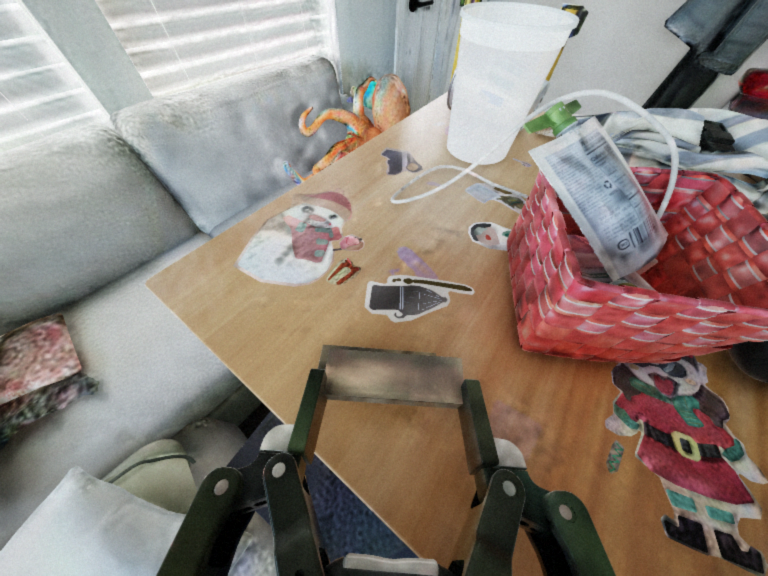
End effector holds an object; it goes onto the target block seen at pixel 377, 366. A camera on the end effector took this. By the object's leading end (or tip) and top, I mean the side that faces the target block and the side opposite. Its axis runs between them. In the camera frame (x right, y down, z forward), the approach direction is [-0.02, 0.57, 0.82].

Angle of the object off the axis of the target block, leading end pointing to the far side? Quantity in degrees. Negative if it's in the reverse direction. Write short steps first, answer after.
Leading end at (393, 381)
10 mm back along its center line: (393, 377)
If it were straight, that would be at (393, 376)
The difference has a component of 0.3 px to the near side
At about 1.85 px/mm, that's 0.3 / 1.85 = 0.2 mm
Its top leans asin(0.2 / 10) = 1° that way, so its leading end points to the far side
Answer: 1
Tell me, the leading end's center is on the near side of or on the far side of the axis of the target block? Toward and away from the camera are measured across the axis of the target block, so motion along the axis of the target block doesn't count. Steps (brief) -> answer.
Leading end at (393, 381), target block at (377, 366)
Gap along the axis ≈ 7.0 mm
Pushed straight on, it lands at (392, 384)
Its miss has a component of 16.7 px to the near side
Scale that way ≈ 1.64 px/mm
Offset = 16.7 / 1.64 = 10.2 mm
Answer: Near side
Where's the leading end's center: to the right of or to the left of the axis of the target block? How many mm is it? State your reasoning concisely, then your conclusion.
Leading end at (393, 381), target block at (377, 366)
Gap along the axis ≈ 7.0 mm
Pushed straight on, it lands at (392, 384)
Its miss has a component of 16.1 px right
Scale that way ≈ 1.62 px/mm
Offset = 16.1 / 1.62 = 9.9 mm
Answer: Right, 9.9 mm
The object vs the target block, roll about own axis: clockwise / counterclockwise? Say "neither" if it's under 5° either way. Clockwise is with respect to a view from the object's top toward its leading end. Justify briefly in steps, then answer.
Across its leading end, its midline runs from (329, 377) to (457, 386)
Matched to the target block, that would run from (329, 376) to (457, 386)
So it's rolled about 0°
Answer: neither
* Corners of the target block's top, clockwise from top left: (322, 343), (436, 352), (438, 392), (313, 382)
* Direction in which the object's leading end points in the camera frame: [-0.02, 0.55, 0.83]
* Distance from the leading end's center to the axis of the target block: 14.2 mm
